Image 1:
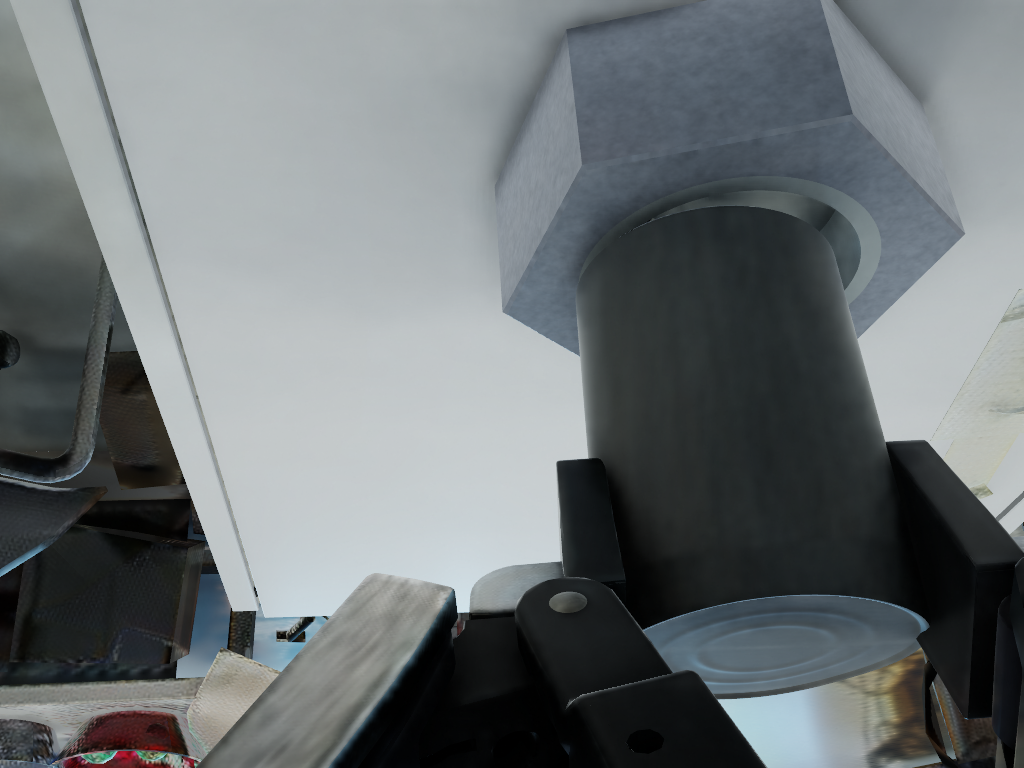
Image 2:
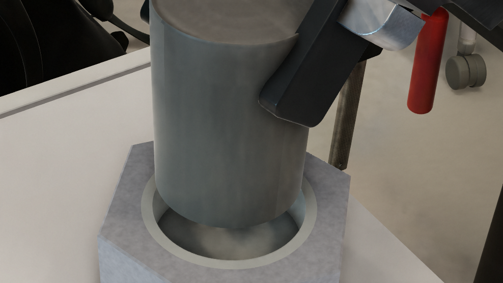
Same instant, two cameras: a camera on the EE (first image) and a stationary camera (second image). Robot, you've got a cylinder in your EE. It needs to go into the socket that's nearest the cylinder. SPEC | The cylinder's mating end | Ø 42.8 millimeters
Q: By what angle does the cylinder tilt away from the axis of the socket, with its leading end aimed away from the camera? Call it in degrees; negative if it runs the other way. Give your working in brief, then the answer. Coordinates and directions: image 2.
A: Leading end at [228, 178]
50 mm back along its center line: [235, 35]
If it were straight, that would be at [235, 35]
The difference has a component of 0.7 px further from the camera
At about 2.23 px/mm, that's 0.7 / 2.23 = 0.3 mm
Its tail end leans asin(0.3 / 50) = 0° that way
So: 0

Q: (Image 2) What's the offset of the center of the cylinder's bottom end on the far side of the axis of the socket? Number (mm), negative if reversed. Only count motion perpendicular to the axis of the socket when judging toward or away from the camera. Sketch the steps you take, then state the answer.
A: Image 2: leading end at [228, 178], socket at [229, 203]
Image 1: leading end at [703, 285], socket at [727, 277]
Let g be the gap along the axis, d the offset away from image 2's camera, and s the offset to the right in image 2
s ≈ -0.6 mm
In image 2 it looks 7.2 mm out along the axis: 0.71 g + 0.7 d = 7.2
In image 1 it looks 0.6 mm out along the axis: 0.82 g - 0.47 d - 0.32 s = 0.6
Solving: g = 4.0 mm, d = 6.2 mm
So: 6.2

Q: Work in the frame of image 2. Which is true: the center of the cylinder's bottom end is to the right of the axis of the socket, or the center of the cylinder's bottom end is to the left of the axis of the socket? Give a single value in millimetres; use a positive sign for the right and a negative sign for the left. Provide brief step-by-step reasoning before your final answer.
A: Leading end at [228, 178], socket at [229, 203]
Gap along the axis ≈ 4.0 mm
Pushed straight in, it lands at [228, 188]
Its miss has a component of 2.2 px to the left
Scale that way ≈ 3.45 px/mm
Offset = 2.2 / 3.45 = 0.6 mm
So: -0.6
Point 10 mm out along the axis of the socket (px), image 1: [736, 326]
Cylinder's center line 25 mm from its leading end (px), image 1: [726, 417]
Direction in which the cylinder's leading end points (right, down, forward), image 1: [-0.05, -0.85, 0.52]
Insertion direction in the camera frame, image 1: [-0.06, -0.86, 0.51]
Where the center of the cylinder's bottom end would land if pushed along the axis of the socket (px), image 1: [700, 266]

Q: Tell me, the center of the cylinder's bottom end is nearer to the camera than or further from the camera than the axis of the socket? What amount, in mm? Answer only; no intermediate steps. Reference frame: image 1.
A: Nearer, 4.7 mm

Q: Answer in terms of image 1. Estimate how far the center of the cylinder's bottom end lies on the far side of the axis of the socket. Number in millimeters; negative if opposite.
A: -4.7
